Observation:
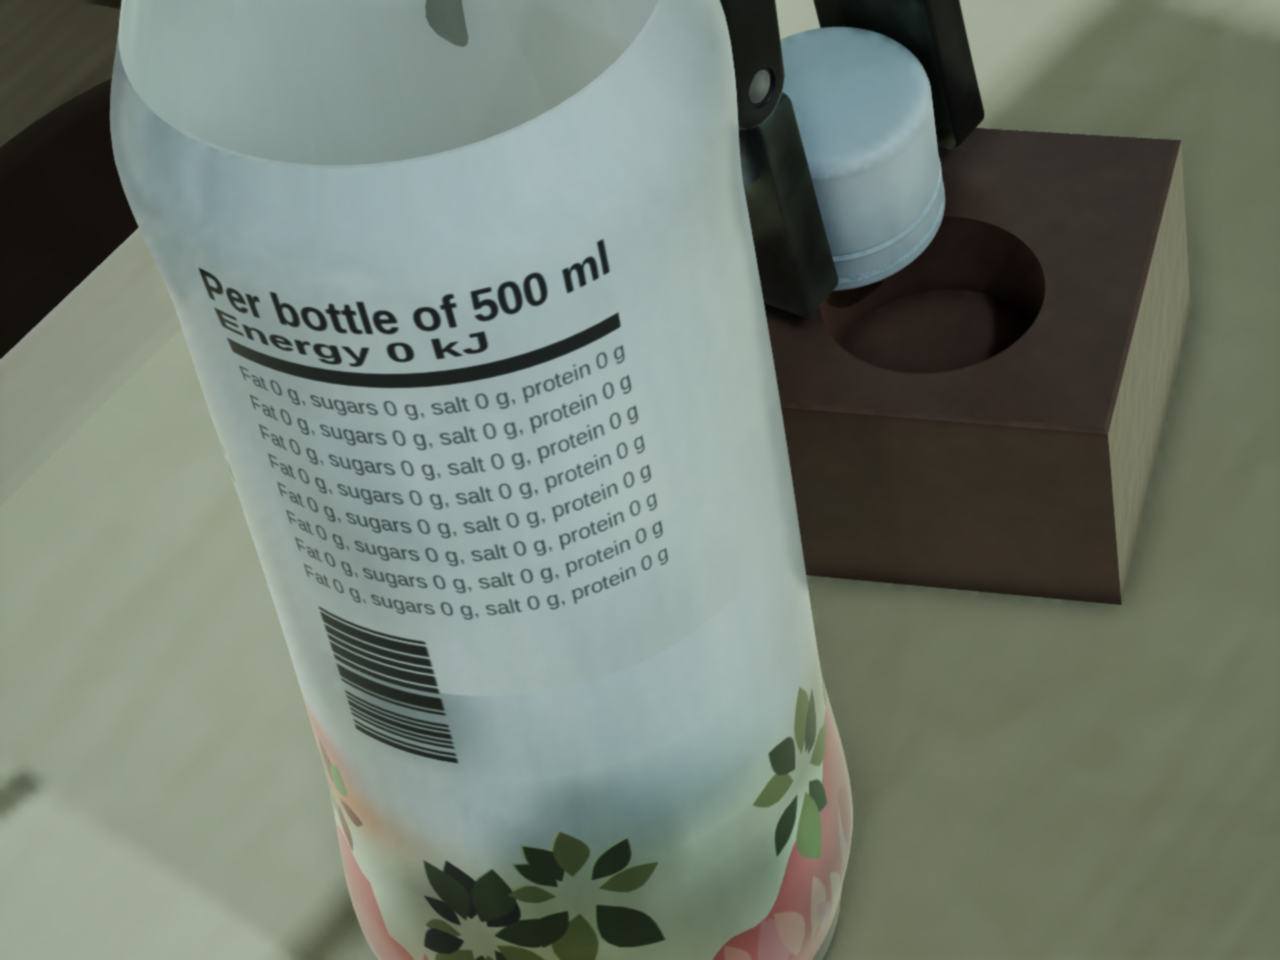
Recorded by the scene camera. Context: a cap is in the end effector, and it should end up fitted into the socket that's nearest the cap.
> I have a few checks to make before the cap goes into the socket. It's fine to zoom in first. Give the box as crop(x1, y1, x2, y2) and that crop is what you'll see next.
crop(520, 0, 1220, 700)
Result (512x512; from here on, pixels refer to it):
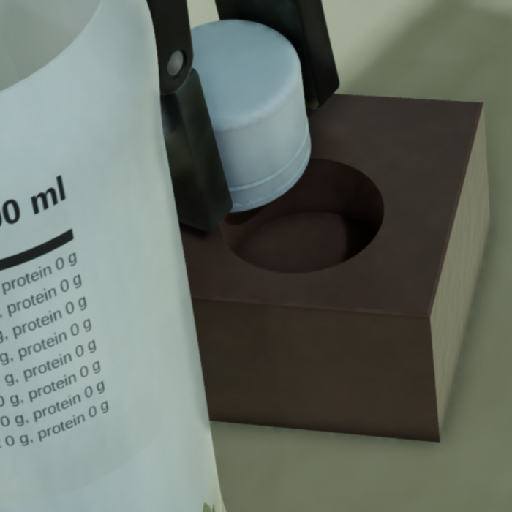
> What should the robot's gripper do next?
Tilt the cap's rear end 4.9° away from the camera, pivoting on its lower end. Shift the cap 11.7 mm right and 18.2 mm towards the camera. Then guide it straight in.
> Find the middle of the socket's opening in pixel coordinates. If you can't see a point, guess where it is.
(301, 214)
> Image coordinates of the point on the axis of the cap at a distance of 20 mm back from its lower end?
(220, 83)
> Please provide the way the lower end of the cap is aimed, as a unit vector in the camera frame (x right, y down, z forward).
[0.16, 0.64, 0.76]
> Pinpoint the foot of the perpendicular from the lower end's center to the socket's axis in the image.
(300, 208)
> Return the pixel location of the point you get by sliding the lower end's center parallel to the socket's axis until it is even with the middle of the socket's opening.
(233, 160)
